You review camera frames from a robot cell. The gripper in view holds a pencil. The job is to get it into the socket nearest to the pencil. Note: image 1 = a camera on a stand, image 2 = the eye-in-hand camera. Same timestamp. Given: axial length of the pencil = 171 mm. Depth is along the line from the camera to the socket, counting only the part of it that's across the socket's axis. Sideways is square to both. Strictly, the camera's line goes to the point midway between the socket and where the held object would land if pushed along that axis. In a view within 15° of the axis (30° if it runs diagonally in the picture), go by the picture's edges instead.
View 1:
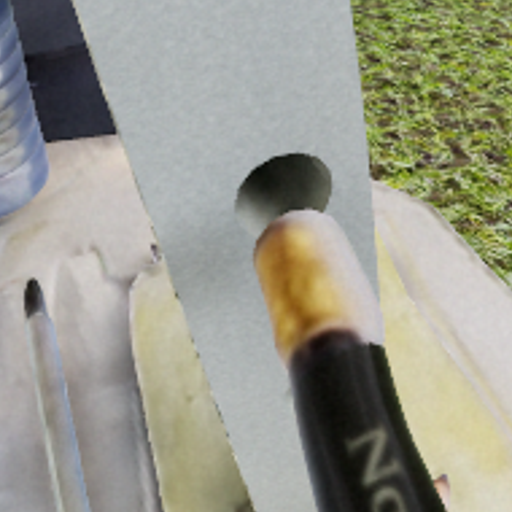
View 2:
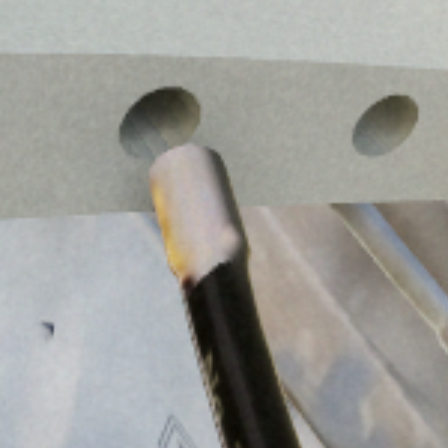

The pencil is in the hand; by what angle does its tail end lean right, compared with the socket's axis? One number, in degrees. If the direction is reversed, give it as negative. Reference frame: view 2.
-12
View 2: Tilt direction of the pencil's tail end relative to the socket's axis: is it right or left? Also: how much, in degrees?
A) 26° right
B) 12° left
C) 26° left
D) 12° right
B
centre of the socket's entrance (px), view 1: (284, 197)
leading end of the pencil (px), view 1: (297, 249)
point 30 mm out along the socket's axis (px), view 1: (384, 360)
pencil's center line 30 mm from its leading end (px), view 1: (370, 420)
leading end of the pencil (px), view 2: (185, 169)
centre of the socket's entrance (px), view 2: (160, 124)
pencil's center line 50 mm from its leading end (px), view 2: (273, 443)
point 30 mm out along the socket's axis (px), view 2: (246, 246)
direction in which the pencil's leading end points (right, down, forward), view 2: [-0.25, -0.80, 0.55]
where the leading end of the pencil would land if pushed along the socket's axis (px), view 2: (160, 134)
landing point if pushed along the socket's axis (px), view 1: (272, 206)
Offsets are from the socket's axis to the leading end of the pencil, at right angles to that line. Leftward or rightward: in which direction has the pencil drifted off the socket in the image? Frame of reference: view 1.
Leftward
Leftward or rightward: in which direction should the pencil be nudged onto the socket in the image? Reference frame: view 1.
Rightward
